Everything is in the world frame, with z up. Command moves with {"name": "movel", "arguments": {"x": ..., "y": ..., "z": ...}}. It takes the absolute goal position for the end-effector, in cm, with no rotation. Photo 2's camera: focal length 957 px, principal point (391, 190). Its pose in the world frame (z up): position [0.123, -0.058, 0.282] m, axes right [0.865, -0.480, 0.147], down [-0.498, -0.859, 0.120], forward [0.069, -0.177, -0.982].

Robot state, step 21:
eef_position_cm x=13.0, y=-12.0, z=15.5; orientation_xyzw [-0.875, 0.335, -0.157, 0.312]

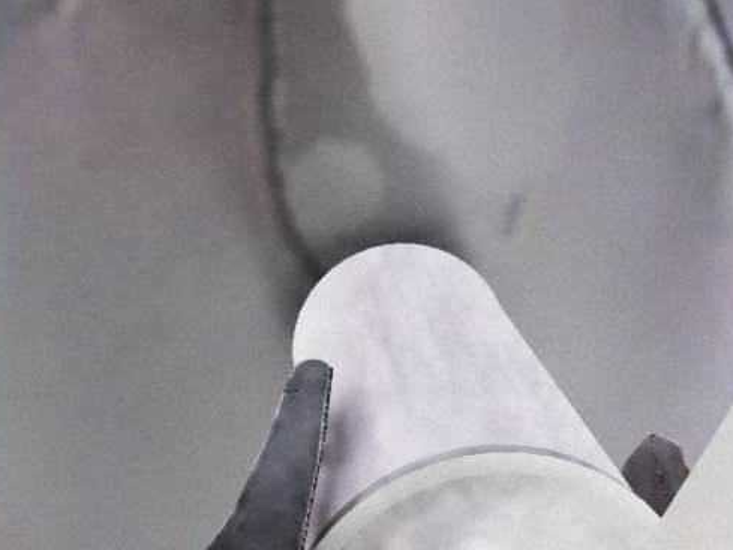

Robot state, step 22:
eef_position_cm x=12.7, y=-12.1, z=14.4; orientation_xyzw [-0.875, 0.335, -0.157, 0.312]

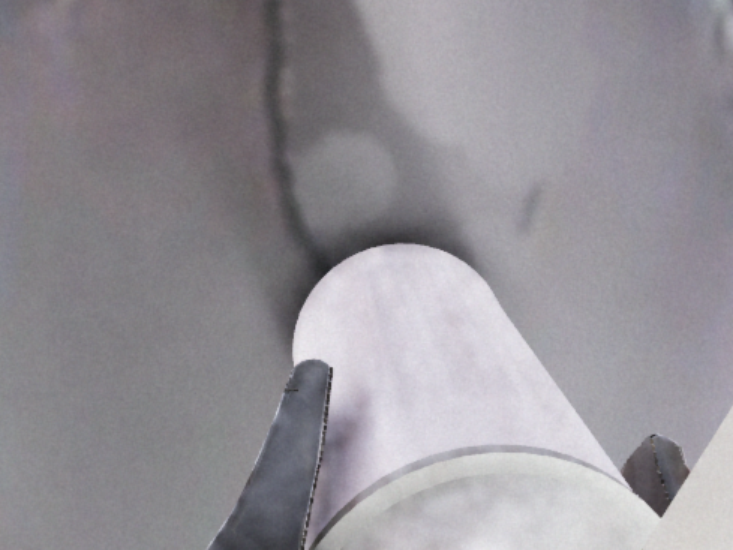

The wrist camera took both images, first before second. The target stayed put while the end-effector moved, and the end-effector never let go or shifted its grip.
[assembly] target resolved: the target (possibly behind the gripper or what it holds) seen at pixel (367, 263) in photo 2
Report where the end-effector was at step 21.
x=13.0, y=-12.0, z=15.5
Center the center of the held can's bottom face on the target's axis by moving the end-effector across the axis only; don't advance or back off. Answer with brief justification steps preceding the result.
Now at x=12.7, y=-12.1, z=14.4
Move by x=0.3, y=2.1, z=0.0
x: 12.7 + 0.3 = 13.0
y: -12.1 + 2.1 = -10.0
z: 14.4 + 0.0 = 14.4
Answer: {"name": "movel", "arguments": {"x": 13.0, "y": -10.0, "z": 14.4}}
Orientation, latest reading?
[-0.875, 0.335, -0.157, 0.312]
